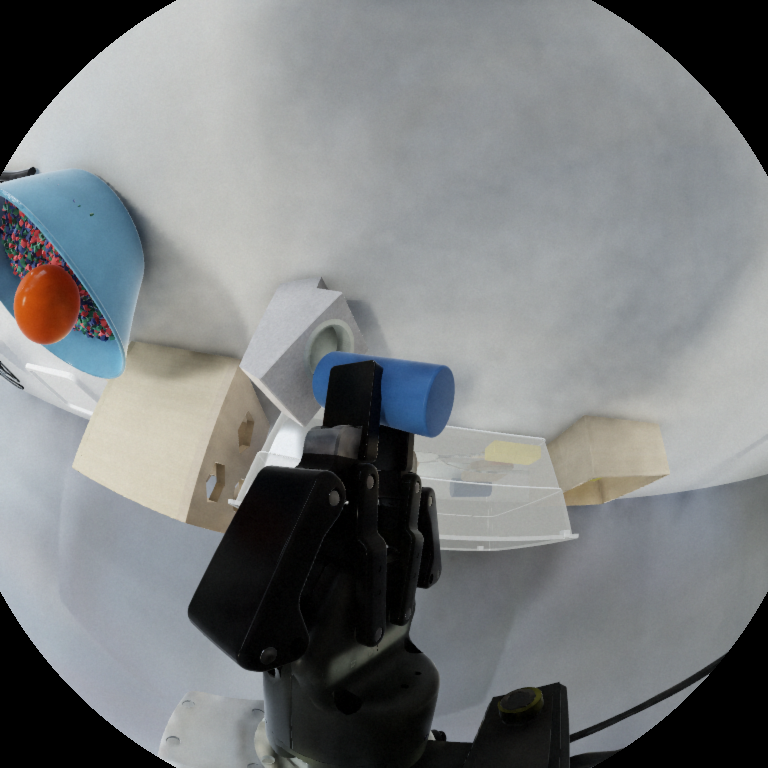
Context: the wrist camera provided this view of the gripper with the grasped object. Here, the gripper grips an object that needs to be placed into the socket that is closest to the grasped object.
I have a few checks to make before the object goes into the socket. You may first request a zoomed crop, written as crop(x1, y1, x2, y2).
crop(260, 260, 490, 490)
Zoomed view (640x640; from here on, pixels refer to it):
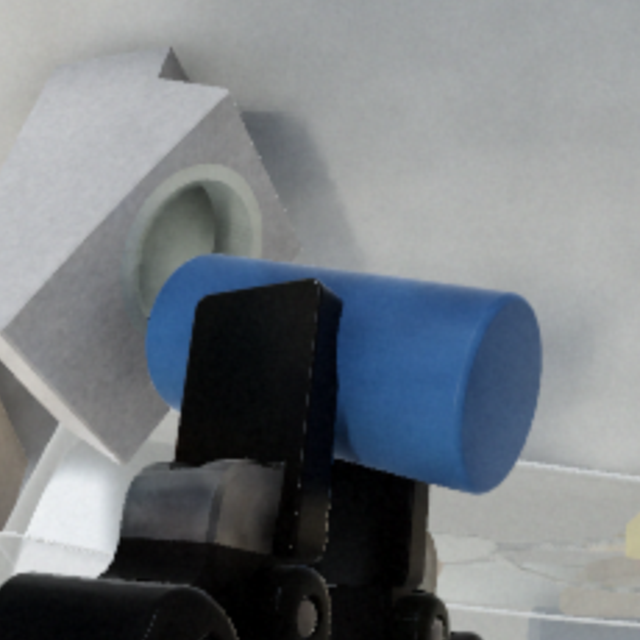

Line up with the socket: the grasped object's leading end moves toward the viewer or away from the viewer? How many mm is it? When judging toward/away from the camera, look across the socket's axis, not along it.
away, 0.7 mm

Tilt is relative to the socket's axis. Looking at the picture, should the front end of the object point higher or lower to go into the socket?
higher

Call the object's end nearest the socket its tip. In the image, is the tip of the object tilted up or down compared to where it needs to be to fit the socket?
down
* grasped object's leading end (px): (202, 334)
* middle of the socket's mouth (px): (196, 257)
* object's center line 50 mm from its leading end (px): (457, 386)
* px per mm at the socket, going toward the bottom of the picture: 5.4
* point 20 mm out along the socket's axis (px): (275, 287)
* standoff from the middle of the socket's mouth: 9.4 mm
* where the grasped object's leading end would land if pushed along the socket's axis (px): (168, 318)
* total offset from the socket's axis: 12.3 mm
